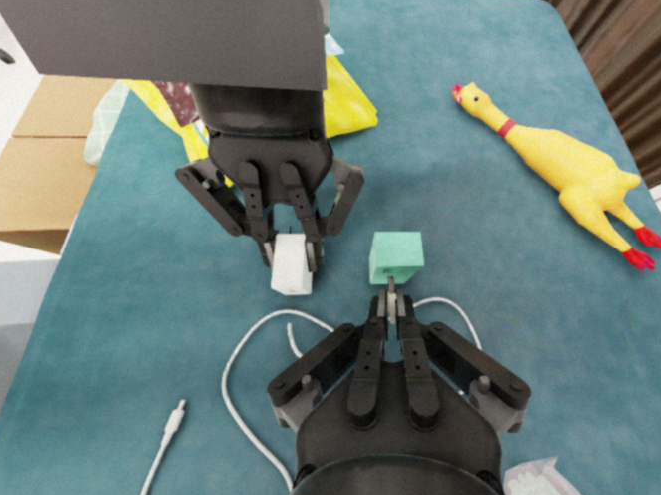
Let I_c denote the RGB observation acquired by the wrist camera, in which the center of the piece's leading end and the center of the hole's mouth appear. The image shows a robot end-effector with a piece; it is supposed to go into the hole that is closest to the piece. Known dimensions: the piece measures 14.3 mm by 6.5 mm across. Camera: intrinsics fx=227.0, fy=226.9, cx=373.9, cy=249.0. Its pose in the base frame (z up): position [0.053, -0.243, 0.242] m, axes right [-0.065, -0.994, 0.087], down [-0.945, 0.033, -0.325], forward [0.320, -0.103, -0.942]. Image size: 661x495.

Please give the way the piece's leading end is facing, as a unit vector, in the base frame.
[0.94, 0.01, 0.35]
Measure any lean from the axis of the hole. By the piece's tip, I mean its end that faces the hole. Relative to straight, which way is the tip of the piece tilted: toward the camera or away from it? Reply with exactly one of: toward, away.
toward
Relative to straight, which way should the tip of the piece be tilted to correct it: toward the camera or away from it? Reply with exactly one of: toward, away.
away
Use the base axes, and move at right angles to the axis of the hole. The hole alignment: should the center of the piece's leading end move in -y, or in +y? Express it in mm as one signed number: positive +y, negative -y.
1.3
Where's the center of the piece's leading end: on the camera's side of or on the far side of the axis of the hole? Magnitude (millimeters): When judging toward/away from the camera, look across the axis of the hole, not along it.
Hard to tell from this view: probably between 5.0 mm to the camera's side and 10.0 mm to the far side. I'd look again from closer, or from another side.
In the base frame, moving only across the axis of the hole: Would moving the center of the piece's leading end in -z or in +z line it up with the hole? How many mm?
Unclear from this view: probably between 11.0 mm -z and 2.0 mm +z. A closer look or another angle would help.
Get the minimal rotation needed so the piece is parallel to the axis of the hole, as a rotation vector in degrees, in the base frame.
[1, 20, -2]
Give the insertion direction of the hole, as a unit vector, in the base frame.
[1.00, -0.03, 0.00]
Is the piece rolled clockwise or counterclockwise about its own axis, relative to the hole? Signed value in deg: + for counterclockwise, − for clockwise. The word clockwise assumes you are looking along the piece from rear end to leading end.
4
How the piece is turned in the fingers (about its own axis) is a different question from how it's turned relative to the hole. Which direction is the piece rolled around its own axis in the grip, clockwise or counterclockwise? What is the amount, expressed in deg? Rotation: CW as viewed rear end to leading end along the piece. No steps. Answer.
clockwise, 6°
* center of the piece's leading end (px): [391, 277]
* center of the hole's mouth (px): [388, 270]
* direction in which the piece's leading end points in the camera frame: [-0.04, -1.00, -0.03]
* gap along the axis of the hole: 6.2 mm
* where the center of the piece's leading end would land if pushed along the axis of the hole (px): [390, 270]
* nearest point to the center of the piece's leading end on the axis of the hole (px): [388, 278]
